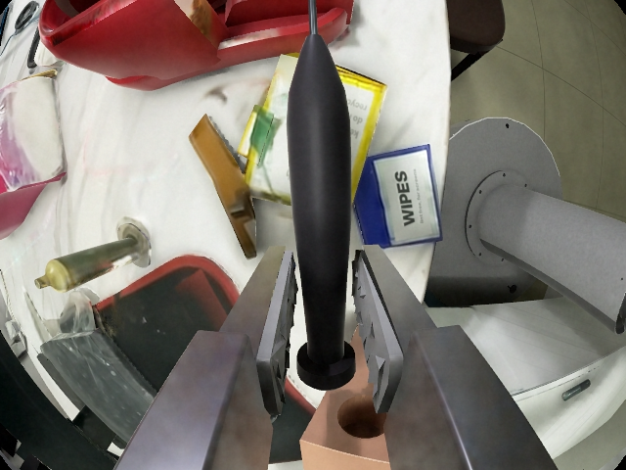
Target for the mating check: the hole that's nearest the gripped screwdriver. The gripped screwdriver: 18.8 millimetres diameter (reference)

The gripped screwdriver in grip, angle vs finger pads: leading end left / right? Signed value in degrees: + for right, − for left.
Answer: +1

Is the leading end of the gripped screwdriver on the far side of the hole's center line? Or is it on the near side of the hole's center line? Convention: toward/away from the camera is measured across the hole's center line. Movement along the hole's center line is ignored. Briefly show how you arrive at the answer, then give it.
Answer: Leading end at [326, 372], hole at [365, 415]
Gap along the axis ≈ 33.9 mm
Pushed straight in, it lands at [325, 425]
Its miss has a component of 12.7 px to the near side
Scale that way ≈ 1.89 px/mm
Offset = 12.7 / 1.89 = 6.7 mm
So: near side

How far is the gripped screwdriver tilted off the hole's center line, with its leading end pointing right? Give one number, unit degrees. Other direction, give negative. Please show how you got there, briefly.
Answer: Leading end at [326, 372]
50 mm back along its center line: [321, 222]
If it were straight, that would be at [325, 221]
The difference has a component of 3.3 px left
At about 4.16 px/mm, that's 3.3 / 4.16 = 0.8 mm
Its tail end leans asin(0.8 / 50) = 1° that way, so its leading end points right
So: +1

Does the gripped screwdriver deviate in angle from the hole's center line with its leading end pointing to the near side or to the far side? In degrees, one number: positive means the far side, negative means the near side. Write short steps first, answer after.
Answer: Leading end at [326, 372]
50 mm back along its center line: [321, 222]
If it were straight, that would be at [325, 221]
The difference has a component of 1.4 px to the near side
At about 1.15 px/mm, that's 1.4 / 1.15 = 1.2 mm
Its tail end leans asin(1.2 / 50) = 1° that way, so its leading end points to the far side
So: +1
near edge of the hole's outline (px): [364, 438]
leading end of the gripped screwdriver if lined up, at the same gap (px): [374, 361]
